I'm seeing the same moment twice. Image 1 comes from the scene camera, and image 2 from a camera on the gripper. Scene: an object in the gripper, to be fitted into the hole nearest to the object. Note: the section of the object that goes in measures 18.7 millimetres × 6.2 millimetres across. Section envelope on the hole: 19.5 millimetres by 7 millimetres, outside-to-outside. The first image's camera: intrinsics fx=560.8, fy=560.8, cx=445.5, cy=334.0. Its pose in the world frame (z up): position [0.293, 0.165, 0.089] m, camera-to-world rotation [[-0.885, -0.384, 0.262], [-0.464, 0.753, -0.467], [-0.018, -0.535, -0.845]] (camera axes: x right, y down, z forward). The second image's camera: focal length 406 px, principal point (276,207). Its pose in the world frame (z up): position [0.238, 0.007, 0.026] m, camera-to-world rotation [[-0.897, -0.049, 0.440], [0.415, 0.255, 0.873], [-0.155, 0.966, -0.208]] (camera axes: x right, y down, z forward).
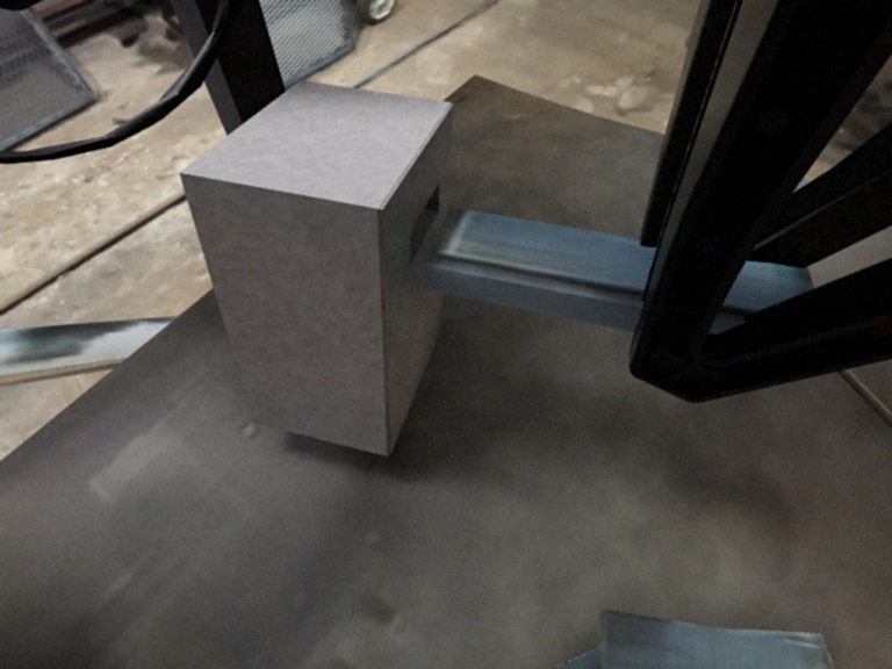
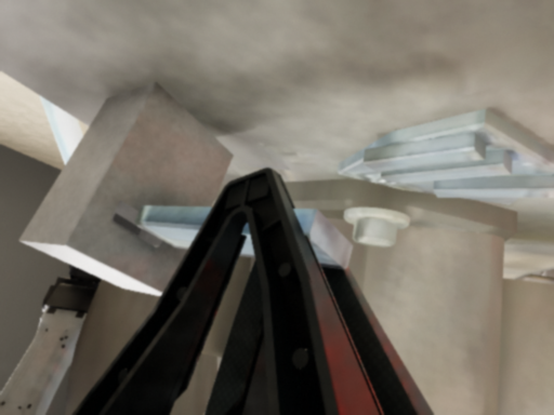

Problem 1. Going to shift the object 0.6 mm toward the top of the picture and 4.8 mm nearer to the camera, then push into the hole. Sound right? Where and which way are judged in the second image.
Yes. It's already straight, so go ahead.
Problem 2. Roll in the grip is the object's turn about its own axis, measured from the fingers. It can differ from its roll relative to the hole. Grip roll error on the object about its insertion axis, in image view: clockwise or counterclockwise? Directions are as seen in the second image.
clockwise
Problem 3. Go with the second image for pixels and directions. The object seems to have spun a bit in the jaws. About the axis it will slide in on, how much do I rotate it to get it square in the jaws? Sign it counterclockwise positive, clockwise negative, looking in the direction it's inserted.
2°
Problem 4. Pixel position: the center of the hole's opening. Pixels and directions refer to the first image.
(425,221)
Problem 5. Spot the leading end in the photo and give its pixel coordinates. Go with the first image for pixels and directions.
(438,244)
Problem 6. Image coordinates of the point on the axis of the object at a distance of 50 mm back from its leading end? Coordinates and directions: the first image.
(726,297)
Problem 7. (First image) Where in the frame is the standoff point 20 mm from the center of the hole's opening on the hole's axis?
(530,240)
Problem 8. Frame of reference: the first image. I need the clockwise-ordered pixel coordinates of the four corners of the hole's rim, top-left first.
(439,180), (438,211), (410,265), (410,232)
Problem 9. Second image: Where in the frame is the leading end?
(160,227)
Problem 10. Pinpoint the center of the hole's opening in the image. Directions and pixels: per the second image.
(140,225)
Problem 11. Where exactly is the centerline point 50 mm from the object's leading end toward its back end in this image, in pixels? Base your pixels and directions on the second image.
(286,238)
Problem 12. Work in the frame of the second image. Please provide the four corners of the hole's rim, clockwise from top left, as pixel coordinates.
(120,199), (167,229), (158,248), (109,220)
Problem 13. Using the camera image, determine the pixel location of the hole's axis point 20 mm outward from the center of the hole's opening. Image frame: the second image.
(180,226)
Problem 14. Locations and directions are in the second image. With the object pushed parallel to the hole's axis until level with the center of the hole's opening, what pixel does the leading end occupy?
(153,227)
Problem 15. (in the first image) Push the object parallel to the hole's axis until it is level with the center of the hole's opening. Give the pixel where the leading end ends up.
(418,241)
